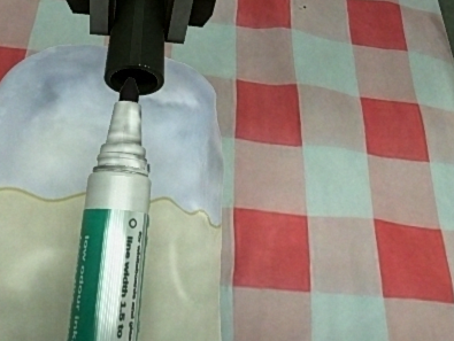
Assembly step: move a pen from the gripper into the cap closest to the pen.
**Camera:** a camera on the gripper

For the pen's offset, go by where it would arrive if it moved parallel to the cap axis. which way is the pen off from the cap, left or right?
left
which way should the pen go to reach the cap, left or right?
right
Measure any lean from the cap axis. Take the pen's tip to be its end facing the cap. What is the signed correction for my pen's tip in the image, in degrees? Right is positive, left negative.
-1.8°
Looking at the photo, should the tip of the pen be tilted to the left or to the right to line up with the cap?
To the left.
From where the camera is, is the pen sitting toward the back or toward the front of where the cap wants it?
front
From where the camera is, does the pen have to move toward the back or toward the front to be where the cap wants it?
back
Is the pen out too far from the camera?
No
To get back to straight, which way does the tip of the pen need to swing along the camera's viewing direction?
Away from the camera
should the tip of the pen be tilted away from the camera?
yes
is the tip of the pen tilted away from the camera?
no
